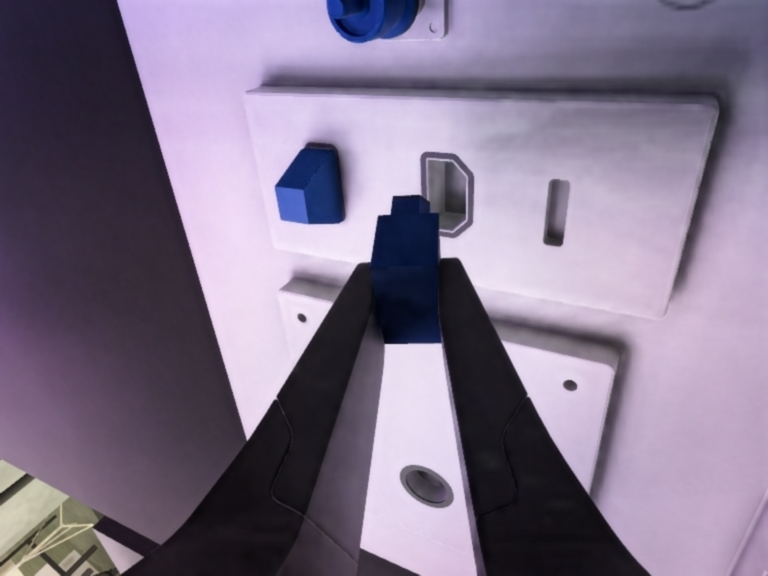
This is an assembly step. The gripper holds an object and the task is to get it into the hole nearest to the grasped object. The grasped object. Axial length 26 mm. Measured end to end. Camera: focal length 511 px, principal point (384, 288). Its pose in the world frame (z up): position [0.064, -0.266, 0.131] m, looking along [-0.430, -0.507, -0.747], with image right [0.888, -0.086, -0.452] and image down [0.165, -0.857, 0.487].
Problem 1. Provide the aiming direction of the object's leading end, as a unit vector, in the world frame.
[-0.35, 0.22, -0.91]

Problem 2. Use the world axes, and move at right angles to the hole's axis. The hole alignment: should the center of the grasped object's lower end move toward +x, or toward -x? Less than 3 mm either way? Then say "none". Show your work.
Move to the right ≈ 0.6 mm, along [1.00, -0.10, 0.00]
Move toward the bottom of the picture ≈ 0.3 mm, along [-0.10, -1.00, 0.00]
x: 0.6 × 1.0 + 0.3 × -0.1 = 0.6 mm
Answer: none

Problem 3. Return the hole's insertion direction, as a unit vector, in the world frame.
[0.00, 0.00, -1.00]

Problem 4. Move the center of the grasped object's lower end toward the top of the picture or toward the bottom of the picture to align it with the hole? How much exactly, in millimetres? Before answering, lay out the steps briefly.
Leading end at (413, 226), hole at (446, 197)
Gap along the axis ≈ 19.4 mm
Pushed straight in, it lands at (444, 196)
Its miss has a component of 1.0 px toward the top of the picture
Scale that way ≈ 3.66 px/mm
Offset = 1.0 / 3.66 = 0.3 mm
Answer: 0.3 mm down

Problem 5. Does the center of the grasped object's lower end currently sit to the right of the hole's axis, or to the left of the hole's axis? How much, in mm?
0.6 mm left

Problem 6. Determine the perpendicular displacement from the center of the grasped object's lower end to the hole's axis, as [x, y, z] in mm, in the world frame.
[0.6, -0.3, 0.0]

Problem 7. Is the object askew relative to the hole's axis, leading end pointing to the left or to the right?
Left

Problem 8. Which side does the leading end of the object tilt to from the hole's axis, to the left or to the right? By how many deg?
22° left

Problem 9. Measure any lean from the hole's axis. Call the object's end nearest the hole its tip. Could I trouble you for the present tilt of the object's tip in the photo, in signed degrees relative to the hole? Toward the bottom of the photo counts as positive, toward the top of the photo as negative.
-10°

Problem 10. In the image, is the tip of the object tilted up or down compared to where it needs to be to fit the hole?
up

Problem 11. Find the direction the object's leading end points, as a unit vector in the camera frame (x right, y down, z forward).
[0.08, -0.69, 0.72]
